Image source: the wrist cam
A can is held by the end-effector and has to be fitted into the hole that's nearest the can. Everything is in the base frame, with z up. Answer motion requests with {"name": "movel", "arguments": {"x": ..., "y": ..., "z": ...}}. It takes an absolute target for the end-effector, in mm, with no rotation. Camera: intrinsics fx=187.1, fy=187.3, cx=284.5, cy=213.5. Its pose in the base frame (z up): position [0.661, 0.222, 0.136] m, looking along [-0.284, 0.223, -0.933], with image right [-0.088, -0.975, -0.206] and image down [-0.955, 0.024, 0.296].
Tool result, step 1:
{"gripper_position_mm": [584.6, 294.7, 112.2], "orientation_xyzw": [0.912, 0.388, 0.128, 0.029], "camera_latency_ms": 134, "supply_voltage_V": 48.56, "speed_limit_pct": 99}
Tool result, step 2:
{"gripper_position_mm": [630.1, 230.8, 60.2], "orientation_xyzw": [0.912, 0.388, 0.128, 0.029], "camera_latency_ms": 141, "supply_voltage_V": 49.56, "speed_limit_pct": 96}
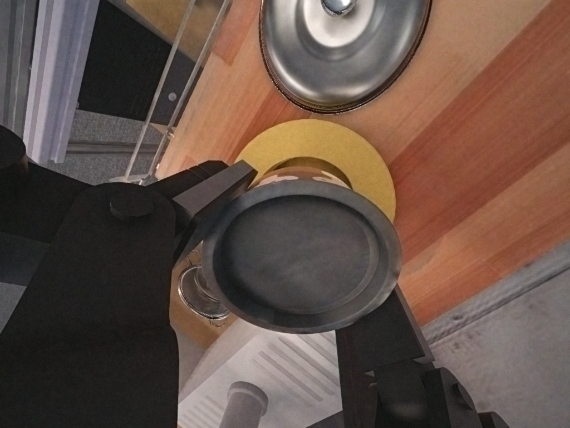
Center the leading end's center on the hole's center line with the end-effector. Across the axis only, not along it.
{"name": "movel", "arguments": {"x": 631.0, "y": 231.3, "z": 60.2}}
